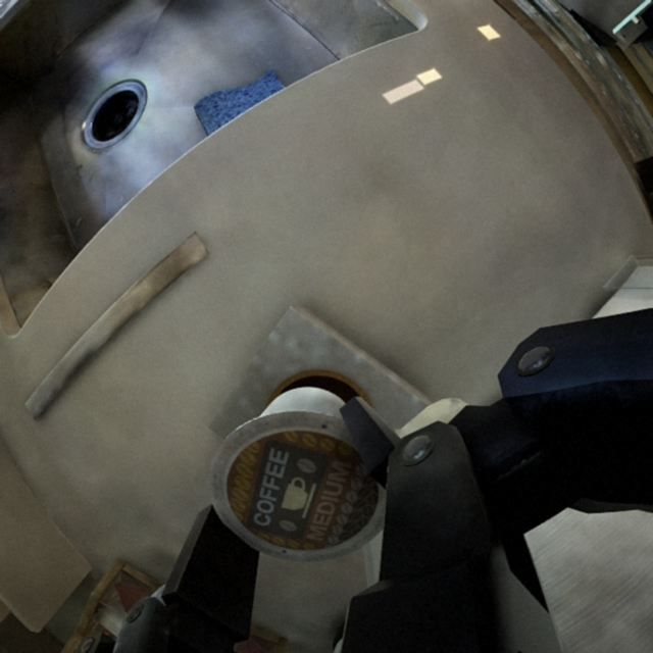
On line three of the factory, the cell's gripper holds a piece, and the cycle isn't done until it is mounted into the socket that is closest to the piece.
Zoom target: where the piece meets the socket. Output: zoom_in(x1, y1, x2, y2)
zoom_in(190, 330, 440, 580)
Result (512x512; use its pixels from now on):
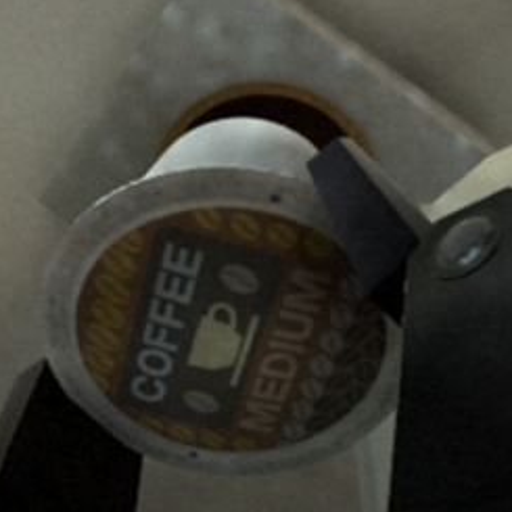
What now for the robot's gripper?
Shift the piece 3.7 mm right and 2.6 mm away from the camera. Then push it straight in.
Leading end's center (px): [243, 207]
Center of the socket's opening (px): [264, 191]
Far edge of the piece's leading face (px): [232, 289]
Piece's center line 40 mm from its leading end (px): [230, 326]
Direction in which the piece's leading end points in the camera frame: [-0.01, -0.10, 0.99]
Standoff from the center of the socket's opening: 15.8 mm
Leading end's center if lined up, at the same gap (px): [261, 222]
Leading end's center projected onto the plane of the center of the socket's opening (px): [248, 178]
